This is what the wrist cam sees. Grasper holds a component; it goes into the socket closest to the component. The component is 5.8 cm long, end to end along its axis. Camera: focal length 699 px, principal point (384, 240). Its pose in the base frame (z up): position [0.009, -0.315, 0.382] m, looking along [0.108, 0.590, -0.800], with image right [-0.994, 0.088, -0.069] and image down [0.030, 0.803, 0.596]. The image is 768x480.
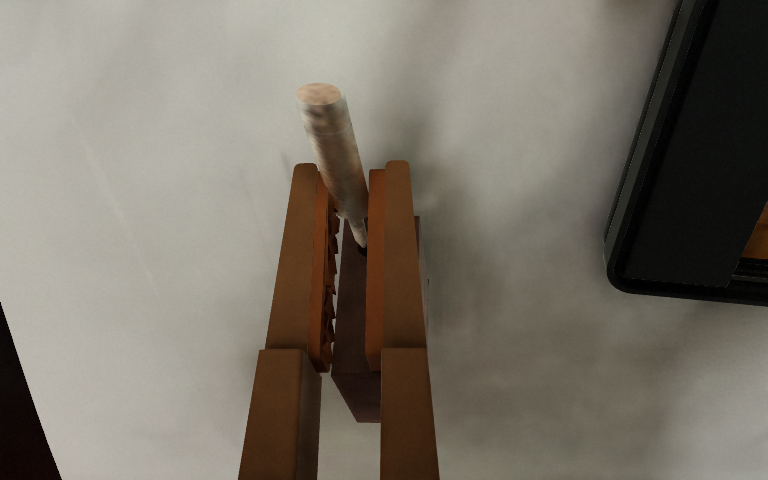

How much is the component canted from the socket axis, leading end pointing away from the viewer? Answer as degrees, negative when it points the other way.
6

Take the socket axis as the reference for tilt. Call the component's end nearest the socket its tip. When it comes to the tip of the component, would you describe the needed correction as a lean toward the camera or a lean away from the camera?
Toward

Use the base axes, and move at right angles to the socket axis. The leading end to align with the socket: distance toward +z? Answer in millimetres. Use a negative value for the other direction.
-3

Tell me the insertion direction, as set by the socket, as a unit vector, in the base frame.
[0.00, 0.91, -0.42]

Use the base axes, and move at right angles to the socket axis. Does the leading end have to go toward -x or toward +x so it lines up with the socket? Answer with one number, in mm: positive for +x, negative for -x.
-1

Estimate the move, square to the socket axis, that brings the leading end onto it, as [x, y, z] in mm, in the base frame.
[-1.0, -1.6, -3.5]

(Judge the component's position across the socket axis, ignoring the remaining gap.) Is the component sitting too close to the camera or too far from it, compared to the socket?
Too close

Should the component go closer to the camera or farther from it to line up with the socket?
Farther

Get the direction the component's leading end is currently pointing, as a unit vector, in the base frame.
[0.02, 0.86, -0.50]

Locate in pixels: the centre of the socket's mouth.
(373, 248)

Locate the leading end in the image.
(363, 246)

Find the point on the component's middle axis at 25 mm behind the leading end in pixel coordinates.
(348, 195)

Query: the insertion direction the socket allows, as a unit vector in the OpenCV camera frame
[0.11, 0.48, 0.87]

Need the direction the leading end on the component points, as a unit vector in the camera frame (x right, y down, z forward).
[0.09, 0.39, 0.92]

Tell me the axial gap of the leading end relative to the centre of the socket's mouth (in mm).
8

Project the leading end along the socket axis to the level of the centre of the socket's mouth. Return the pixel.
(368, 263)

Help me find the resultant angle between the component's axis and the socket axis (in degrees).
6
